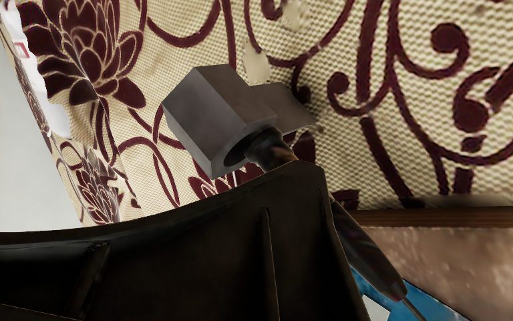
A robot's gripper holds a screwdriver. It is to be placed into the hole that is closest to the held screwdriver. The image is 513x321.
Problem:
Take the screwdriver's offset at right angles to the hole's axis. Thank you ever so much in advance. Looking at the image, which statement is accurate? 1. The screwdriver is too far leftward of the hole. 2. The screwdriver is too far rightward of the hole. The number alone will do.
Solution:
2
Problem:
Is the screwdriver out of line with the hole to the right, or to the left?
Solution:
right
